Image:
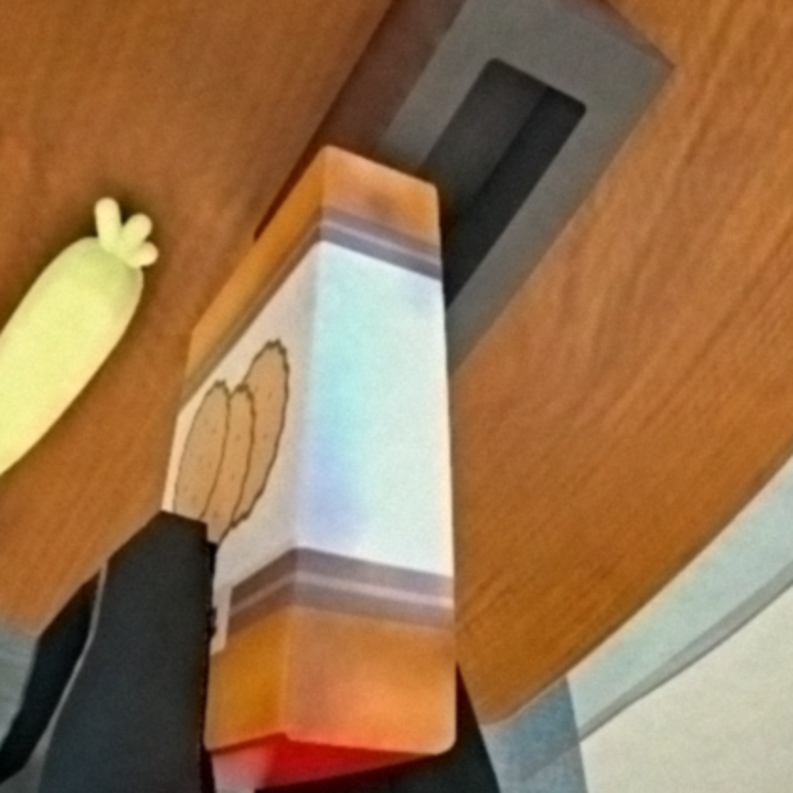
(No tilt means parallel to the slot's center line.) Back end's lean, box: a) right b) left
b
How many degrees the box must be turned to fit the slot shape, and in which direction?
2° clockwise
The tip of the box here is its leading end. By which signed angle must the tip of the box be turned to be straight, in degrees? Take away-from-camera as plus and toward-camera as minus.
+15°
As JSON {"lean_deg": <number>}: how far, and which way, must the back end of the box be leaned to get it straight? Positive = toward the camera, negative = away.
{"lean_deg": 15}
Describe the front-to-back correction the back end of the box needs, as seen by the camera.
Leaning toward the camera
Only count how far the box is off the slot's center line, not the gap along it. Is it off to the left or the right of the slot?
left
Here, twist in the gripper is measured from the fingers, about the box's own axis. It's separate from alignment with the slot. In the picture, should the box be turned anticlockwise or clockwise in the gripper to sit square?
clockwise
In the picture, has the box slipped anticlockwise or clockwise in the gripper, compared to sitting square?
anticlockwise
